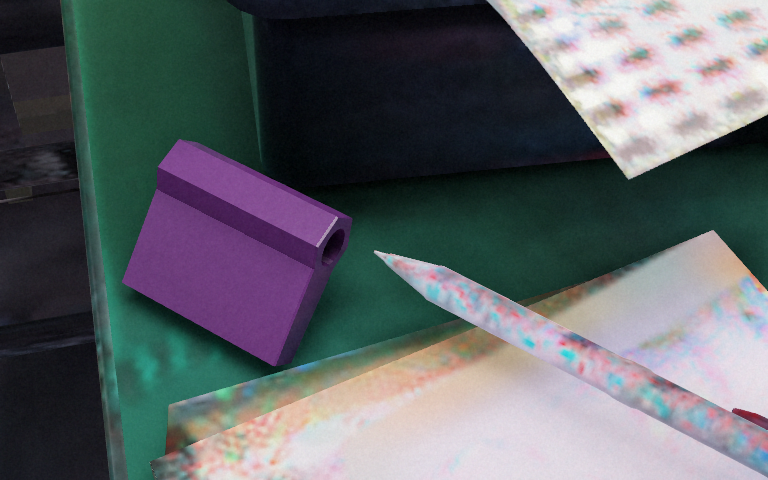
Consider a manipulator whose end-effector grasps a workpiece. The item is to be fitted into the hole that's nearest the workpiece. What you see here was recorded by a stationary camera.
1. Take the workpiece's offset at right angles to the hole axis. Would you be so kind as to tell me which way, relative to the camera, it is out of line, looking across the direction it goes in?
Away from the camera
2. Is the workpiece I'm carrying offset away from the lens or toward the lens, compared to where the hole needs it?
It's offset away from the lens.
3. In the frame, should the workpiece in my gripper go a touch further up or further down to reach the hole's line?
down
